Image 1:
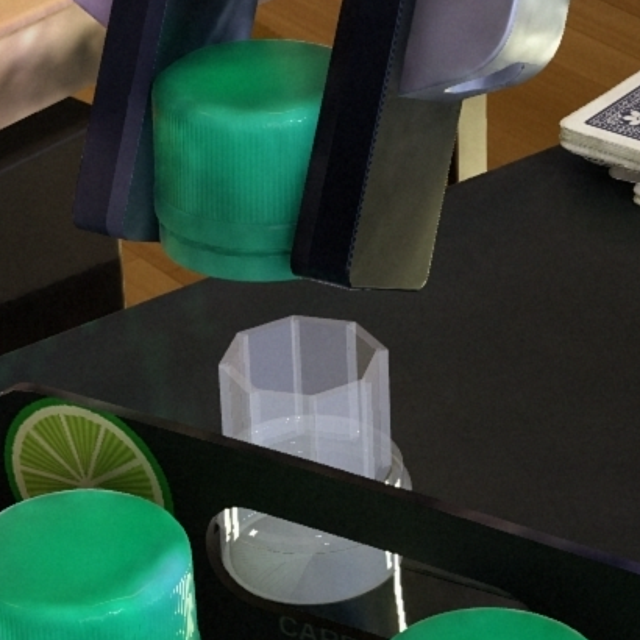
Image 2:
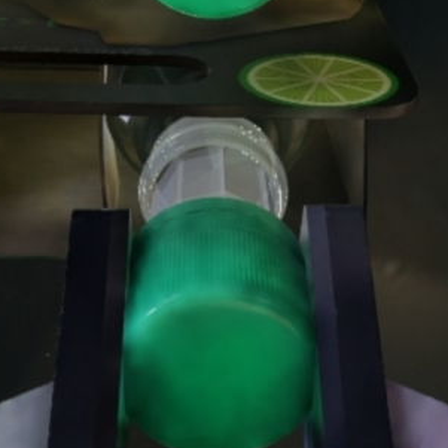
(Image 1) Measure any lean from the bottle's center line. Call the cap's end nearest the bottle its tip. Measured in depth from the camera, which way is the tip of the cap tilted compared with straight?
Toward the camera
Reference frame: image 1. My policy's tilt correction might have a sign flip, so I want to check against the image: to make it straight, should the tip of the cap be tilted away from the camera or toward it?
The tip should be tilted away from the camera.
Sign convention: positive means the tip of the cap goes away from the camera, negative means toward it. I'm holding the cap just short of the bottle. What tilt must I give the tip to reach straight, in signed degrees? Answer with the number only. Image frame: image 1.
3.8
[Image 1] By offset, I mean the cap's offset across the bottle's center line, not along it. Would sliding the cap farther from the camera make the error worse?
No
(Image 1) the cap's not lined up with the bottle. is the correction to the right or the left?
to the right
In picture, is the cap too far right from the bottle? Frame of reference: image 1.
No
